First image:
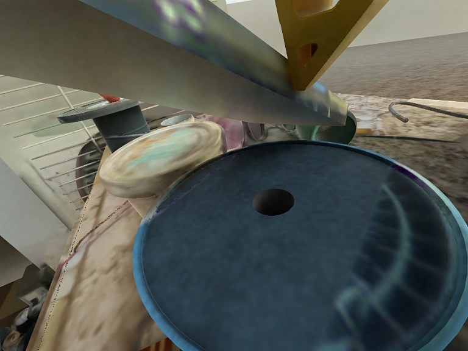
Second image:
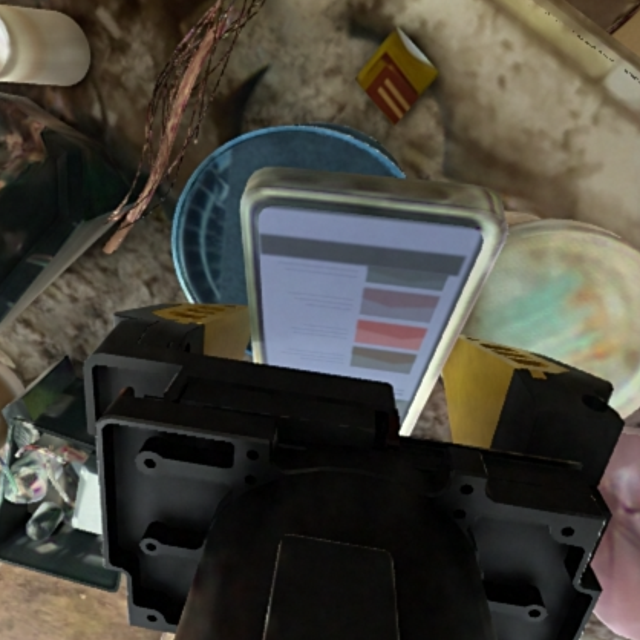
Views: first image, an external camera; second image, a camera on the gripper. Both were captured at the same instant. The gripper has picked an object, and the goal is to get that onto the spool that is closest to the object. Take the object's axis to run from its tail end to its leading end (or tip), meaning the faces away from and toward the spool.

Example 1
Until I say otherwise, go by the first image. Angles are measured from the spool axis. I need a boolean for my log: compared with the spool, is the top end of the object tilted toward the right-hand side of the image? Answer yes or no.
yes
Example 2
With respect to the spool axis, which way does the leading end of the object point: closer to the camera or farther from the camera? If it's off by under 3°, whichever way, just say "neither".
Closer
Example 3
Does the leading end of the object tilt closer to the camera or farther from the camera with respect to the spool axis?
Closer
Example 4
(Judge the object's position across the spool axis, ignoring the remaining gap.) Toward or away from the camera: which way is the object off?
Away from the camera
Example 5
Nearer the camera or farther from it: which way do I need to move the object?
Nearer the camera.
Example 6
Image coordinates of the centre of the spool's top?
(272, 200)
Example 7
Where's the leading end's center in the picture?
(228, 108)
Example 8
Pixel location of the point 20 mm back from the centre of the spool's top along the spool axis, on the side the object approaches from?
(267, 165)
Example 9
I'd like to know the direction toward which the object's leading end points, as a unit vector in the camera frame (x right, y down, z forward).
[-0.08, 0.98, 0.19]
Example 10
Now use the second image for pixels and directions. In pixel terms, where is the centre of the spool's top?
(298, 256)
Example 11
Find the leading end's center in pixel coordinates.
(346, 330)
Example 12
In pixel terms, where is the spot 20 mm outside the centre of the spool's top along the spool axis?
(292, 272)
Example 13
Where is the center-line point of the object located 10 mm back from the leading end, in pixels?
(344, 351)
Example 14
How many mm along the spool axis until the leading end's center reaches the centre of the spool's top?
40.4 mm
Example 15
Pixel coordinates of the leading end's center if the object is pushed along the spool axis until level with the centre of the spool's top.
(349, 289)
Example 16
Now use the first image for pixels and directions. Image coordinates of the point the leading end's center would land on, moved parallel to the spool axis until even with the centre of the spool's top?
(242, 174)
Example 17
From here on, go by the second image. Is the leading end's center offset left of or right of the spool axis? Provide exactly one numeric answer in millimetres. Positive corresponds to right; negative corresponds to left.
+29.5
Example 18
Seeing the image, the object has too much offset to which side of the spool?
The right
